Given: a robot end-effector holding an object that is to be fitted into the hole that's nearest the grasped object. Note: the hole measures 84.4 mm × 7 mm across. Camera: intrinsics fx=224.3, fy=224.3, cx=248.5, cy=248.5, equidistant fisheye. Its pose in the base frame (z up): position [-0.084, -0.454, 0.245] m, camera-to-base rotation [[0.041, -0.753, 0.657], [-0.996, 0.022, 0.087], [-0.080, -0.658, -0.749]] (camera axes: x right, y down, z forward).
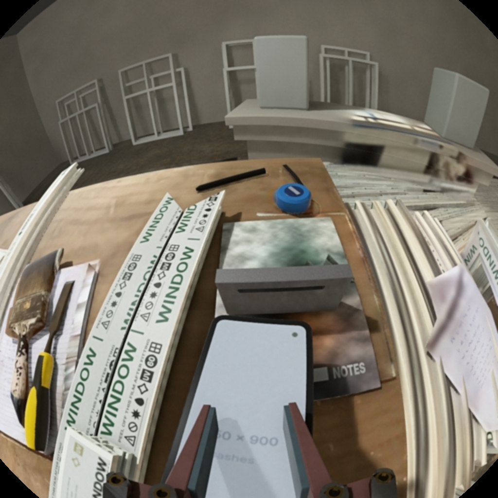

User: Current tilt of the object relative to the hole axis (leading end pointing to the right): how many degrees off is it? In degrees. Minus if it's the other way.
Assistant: 6
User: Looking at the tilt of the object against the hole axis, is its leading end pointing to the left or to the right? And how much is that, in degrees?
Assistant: right, 6°
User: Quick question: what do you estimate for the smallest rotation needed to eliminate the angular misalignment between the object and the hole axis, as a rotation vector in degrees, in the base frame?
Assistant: [0, -15, 6]
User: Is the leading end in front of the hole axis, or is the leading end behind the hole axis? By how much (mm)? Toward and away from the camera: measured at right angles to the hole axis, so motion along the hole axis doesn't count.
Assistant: in front, 7.5 mm
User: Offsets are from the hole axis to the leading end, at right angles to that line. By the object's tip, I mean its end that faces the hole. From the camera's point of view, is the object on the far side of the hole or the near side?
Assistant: The near side
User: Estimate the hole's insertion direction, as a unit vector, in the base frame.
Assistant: [1.00, 0.02, 0.00]
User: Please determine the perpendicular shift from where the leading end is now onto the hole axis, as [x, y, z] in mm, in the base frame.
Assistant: [0.4, -18.8, -7.0]
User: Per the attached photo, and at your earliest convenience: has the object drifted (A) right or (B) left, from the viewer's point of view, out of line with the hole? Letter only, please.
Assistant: B
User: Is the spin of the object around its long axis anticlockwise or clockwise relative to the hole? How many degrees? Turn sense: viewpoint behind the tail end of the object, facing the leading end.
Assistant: clockwise, 1°
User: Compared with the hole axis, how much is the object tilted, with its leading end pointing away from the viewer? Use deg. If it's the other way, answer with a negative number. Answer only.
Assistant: 16
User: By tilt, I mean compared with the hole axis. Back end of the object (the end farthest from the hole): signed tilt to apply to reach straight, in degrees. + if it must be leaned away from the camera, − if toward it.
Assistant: 16°
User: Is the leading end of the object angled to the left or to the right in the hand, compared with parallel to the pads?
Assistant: right
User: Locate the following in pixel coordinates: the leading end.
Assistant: (262, 319)
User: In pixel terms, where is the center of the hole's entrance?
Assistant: (281, 289)
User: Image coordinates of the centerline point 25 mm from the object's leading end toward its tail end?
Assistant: (258, 344)
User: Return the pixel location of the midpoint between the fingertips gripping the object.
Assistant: (250, 418)
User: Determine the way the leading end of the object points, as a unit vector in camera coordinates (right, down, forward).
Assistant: [0.15, -0.55, 0.82]
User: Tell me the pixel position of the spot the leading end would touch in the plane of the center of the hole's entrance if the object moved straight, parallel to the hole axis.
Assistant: (261, 286)
